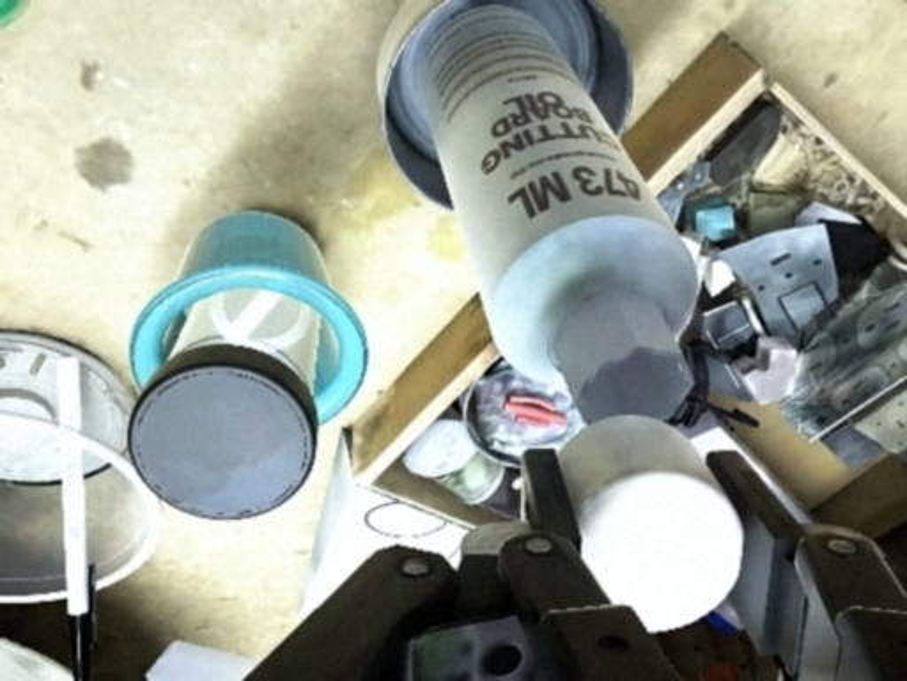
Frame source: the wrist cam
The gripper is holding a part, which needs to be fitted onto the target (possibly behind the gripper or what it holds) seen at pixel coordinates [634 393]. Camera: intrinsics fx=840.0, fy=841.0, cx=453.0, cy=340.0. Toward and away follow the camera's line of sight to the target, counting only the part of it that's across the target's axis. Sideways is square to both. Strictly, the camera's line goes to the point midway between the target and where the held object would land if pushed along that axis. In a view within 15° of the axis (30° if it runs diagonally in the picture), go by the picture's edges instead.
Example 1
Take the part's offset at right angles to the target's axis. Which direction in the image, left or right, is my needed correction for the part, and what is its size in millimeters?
Right, 9 mm

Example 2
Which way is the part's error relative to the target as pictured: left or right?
Left

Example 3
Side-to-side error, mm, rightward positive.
-9 mm

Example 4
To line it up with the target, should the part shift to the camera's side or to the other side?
the camera's side

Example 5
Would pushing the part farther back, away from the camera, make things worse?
Yes

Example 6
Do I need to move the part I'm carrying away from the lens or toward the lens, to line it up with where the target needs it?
I need to move it toward the lens.

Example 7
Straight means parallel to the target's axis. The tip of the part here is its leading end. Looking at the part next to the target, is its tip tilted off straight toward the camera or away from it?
Its tip is tilted off away from the camera.

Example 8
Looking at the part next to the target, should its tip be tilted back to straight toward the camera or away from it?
Its tip should be tilted back toward the camera.
